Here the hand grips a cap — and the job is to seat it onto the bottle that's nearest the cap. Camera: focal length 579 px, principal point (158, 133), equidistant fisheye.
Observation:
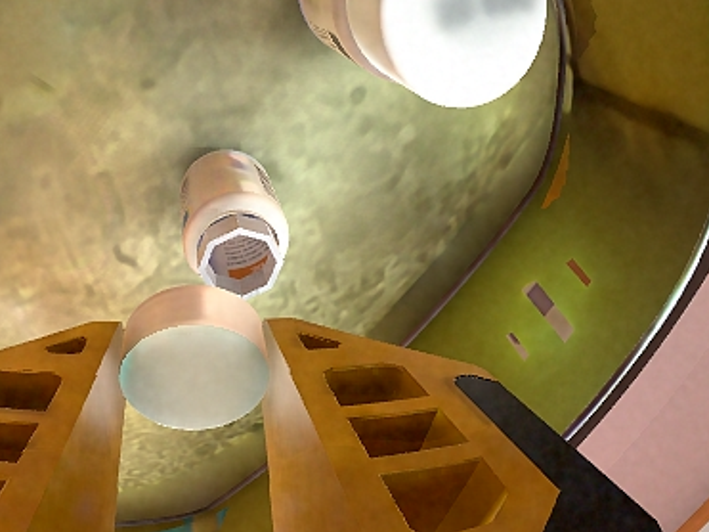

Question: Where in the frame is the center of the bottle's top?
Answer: (241, 266)

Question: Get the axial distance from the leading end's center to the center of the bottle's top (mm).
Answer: 29.5 mm

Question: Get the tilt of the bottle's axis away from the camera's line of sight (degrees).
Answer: 32°

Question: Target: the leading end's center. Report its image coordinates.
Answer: (194, 339)

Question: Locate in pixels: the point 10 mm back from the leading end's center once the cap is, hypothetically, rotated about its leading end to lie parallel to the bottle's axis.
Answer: (196, 377)

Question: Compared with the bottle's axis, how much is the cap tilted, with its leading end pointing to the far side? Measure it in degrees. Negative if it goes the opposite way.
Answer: -2

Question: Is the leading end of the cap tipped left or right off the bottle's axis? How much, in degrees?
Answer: Right, 2°

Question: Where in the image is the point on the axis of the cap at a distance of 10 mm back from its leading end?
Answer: (194, 379)

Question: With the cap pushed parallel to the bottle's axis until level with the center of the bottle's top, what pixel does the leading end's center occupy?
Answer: (188, 255)

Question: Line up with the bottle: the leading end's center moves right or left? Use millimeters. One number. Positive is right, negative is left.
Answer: 11.1

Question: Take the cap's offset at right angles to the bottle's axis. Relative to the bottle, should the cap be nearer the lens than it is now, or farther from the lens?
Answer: Farther

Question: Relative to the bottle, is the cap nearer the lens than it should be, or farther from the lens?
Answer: Nearer
